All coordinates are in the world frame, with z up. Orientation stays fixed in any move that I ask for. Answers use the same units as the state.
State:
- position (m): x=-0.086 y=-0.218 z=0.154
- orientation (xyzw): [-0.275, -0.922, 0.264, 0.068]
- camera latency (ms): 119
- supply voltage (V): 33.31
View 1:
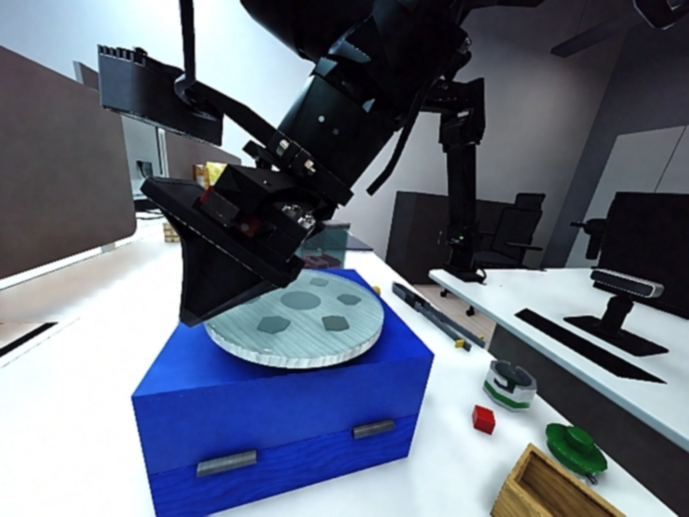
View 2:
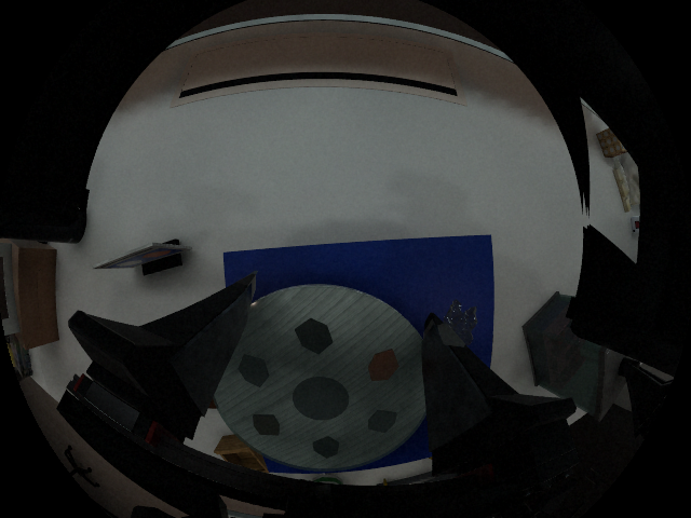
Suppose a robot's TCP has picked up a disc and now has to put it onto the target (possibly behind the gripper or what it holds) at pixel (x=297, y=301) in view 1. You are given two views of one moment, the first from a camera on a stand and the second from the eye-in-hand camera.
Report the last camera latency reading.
119 ms
